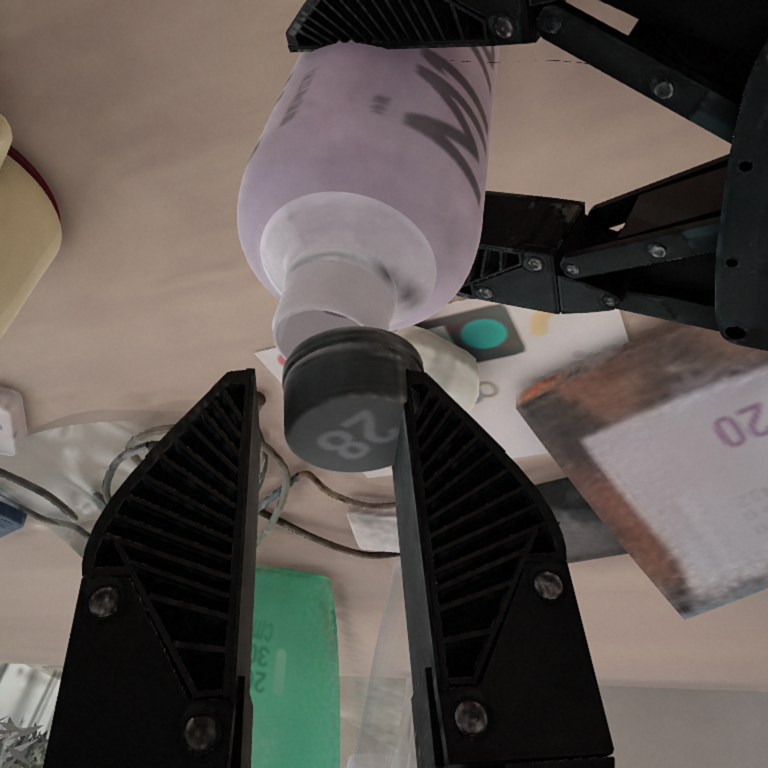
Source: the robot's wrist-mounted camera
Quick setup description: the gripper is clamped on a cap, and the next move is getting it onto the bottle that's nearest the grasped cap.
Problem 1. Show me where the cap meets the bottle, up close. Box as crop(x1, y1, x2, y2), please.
crop(220, 240, 470, 490)
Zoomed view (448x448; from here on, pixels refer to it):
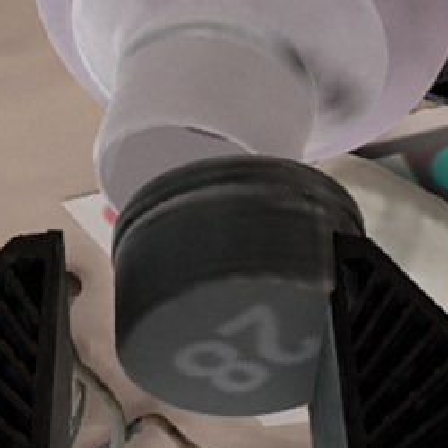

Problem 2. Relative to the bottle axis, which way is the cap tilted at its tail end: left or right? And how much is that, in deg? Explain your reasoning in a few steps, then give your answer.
Leading end at (238, 237)
10 mm back along its center line: (243, 303)
If it were straight, that would be at (223, 302)
The difference has a component of 18.9 px right
At about 8.56 px/mm, that's 18.9 / 8.56 = 2.2 mm
Its tail end leans asin(2.2 / 10) = 13° that way, so its leading end points left
Final answer: right, 13°

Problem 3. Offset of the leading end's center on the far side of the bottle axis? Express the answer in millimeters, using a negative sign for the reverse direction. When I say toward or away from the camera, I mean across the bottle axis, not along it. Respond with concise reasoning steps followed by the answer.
Leading end at (238, 237), bottle at (191, 189)
Gap along the axis ≈ 3.9 mm
Pushed straight on, it lands at (244, 213)
Its miss has a component of 10.6 px farther from the camera
Scale that way ≈ 5.25 px/mm
Offset = 10.6 / 5.25 = 2.0 mm
Final answer: 2.0

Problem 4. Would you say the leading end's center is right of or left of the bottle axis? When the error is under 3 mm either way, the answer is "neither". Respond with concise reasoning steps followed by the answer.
Leading end at (238, 237), bottle at (191, 189)
Gap along the axis ≈ 3.9 mm
Pushed straight on, it lands at (244, 213)
Its miss has a component of 57.8 px right
Scale that way ≈ 8.14 px/mm
Offset = 57.8 / 8.14 = 7.1 mm
Final answer: right
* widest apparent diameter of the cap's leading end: 252 px
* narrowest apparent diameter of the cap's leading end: 159 px
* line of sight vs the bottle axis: 50°
